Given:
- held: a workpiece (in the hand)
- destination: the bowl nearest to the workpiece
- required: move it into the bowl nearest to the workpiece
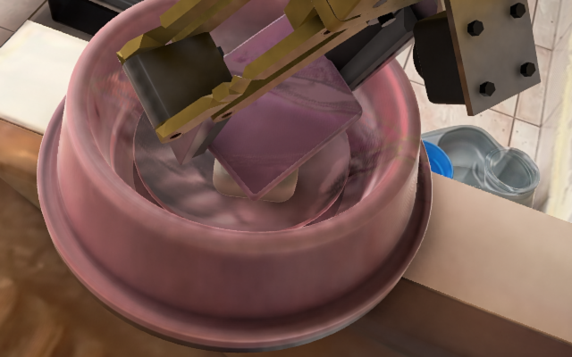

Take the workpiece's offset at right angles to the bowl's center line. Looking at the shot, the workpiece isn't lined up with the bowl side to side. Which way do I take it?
Left

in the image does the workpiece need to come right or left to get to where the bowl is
left

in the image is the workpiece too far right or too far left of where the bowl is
too far right

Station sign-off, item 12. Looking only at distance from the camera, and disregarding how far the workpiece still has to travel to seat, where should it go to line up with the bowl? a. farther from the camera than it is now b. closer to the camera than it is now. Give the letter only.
a
